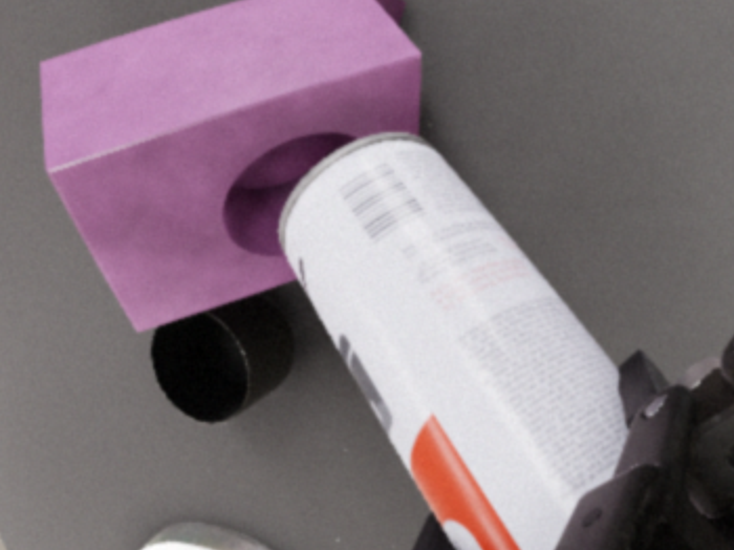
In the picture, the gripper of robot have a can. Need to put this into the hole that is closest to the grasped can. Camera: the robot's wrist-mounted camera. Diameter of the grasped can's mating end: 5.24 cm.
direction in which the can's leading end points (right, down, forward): [-0.42, -0.63, 0.65]
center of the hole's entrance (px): [305, 199]
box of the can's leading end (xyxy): [277, 131, 437, 267]

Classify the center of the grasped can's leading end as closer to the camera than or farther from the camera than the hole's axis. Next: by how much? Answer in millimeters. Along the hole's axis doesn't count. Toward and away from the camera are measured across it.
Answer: closer, 9.0 mm

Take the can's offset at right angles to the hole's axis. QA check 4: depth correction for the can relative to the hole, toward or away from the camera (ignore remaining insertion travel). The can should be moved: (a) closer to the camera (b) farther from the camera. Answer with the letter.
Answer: b

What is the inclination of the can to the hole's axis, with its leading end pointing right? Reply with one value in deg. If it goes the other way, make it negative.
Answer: -4.5

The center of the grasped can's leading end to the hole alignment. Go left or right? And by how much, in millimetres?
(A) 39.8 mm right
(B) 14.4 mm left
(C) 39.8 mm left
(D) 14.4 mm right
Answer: B
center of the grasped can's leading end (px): [361, 203]
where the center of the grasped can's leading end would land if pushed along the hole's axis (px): [337, 161]
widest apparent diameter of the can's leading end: 181 px
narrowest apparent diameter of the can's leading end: 107 px
